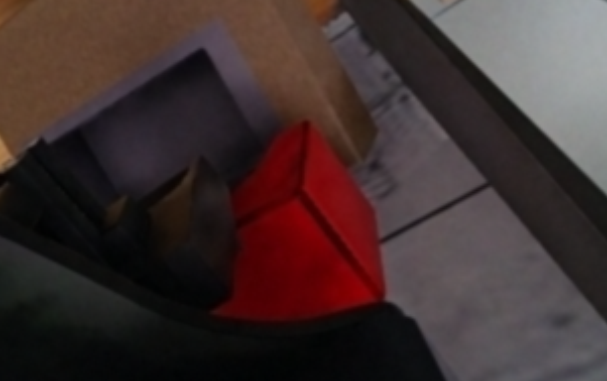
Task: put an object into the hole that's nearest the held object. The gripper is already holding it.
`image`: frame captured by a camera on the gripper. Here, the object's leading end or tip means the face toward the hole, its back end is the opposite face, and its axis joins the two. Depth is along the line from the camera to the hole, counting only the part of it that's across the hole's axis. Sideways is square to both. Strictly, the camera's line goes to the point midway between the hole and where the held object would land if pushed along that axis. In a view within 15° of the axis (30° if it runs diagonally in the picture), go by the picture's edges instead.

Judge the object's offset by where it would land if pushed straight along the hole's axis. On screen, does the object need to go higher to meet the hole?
Yes

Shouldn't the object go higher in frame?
Yes

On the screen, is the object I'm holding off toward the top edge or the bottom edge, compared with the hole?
bottom

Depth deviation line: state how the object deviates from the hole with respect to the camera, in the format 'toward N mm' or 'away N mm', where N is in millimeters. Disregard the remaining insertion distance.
toward 17 mm

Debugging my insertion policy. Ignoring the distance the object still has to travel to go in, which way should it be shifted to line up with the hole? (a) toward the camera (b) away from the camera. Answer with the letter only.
b

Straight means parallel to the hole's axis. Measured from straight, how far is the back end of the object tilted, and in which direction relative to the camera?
5°, toward the camera

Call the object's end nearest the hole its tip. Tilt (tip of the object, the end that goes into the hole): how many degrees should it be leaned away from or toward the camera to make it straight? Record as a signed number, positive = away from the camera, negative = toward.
-5°

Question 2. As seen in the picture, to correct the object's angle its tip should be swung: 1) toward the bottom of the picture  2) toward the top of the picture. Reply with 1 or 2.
1

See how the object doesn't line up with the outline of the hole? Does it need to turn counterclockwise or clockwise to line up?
clockwise
